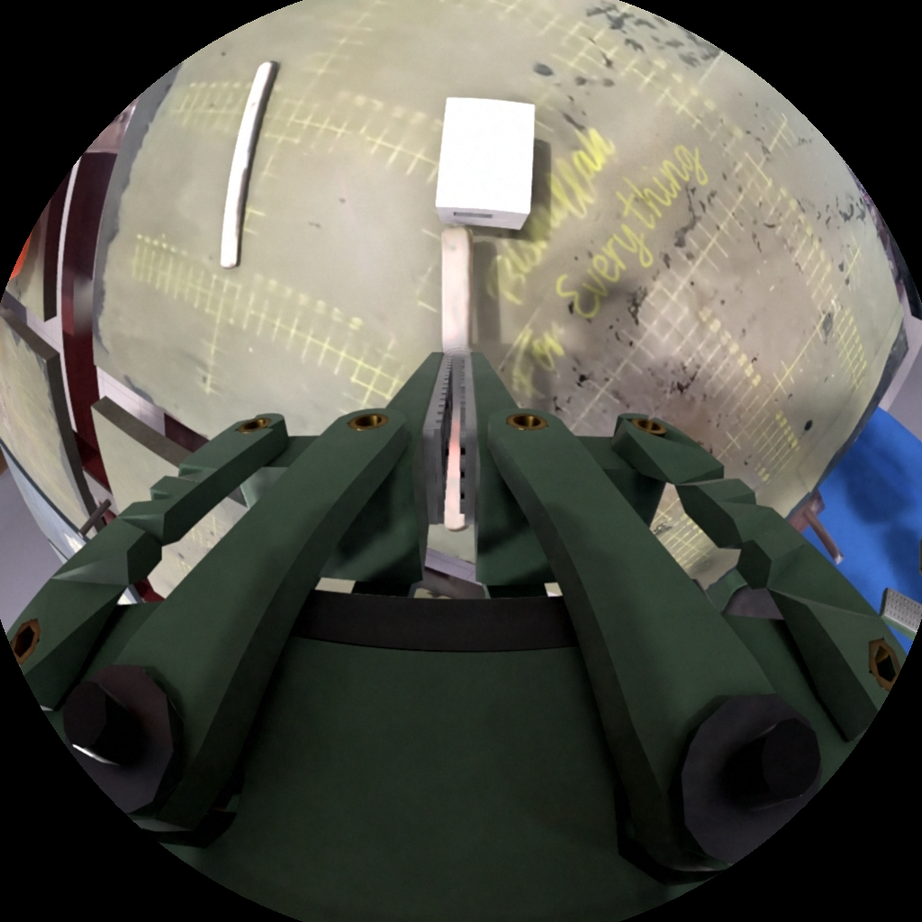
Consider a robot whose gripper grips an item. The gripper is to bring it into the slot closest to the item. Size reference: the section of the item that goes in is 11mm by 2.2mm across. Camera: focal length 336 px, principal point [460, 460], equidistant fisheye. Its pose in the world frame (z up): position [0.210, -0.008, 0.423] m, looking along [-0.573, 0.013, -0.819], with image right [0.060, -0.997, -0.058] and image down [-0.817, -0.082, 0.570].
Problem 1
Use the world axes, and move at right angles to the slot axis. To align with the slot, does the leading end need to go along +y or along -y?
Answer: -y
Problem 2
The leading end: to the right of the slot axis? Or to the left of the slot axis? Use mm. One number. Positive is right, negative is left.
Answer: -5
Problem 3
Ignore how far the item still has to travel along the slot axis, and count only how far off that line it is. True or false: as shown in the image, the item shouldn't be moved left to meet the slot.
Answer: True
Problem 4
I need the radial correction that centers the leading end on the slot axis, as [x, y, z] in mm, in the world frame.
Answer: [1.5, -5.6, 7.4]
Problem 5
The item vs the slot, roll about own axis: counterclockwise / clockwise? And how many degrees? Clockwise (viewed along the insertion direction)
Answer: Clockwise, 10°
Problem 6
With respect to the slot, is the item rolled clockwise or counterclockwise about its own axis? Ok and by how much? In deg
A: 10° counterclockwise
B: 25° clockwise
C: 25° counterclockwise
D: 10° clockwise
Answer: D
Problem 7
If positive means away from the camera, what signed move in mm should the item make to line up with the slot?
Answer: -8 mm
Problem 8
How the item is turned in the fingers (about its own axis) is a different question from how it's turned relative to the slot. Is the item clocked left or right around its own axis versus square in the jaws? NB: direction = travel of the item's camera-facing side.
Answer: Right
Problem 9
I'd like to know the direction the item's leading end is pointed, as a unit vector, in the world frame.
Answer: [0.98, 0.07, -0.20]
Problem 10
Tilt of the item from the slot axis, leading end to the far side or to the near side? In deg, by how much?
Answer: 0°
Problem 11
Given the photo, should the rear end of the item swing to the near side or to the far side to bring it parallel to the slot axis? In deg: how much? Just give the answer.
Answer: 0°
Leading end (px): [457, 225]
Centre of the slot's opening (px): [473, 215]
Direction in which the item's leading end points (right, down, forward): [0.00, -0.92, -0.40]
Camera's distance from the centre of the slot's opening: 12.3 cm
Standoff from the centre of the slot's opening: 2 mm
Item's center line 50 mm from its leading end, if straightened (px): [448, 357]
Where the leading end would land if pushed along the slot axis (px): [457, 220]
